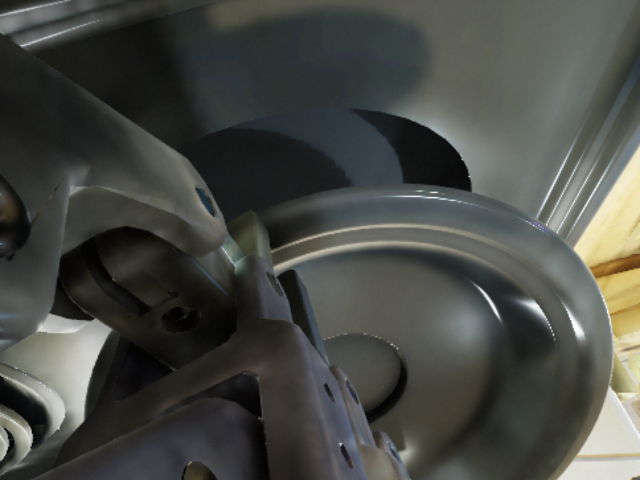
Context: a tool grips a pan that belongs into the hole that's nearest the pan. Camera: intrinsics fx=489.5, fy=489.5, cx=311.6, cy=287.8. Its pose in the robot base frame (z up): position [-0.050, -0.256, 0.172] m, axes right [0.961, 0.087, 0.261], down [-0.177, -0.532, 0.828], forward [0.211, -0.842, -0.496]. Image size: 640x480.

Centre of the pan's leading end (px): [343, 377]
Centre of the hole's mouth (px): [288, 266]
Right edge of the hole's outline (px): [469, 210]
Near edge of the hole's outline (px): [237, 117]
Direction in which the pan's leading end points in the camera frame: [-0.16, -0.52, 0.84]
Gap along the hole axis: 51.8 mm
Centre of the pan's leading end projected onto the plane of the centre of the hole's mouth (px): [310, 273]
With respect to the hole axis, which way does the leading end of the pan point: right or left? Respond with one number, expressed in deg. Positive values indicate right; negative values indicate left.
+1
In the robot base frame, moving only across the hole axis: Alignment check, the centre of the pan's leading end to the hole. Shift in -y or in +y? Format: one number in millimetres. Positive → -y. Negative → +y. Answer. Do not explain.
-8.8
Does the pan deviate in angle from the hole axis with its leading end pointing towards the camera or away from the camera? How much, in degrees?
Away, 27°
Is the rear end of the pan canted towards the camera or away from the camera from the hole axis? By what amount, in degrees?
Towards, 27°
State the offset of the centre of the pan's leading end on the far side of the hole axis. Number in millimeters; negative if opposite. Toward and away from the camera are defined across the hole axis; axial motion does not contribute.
+11.0
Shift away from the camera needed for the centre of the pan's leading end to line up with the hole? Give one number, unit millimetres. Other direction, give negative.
-11.0
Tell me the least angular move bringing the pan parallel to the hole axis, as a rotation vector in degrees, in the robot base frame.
[26, 7, 0]
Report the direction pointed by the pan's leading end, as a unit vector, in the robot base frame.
[0.11, -0.44, -0.89]
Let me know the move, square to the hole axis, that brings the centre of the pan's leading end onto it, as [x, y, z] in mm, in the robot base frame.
[-10.8, 8.8, 0.0]
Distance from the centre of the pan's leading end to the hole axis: 13.9 mm
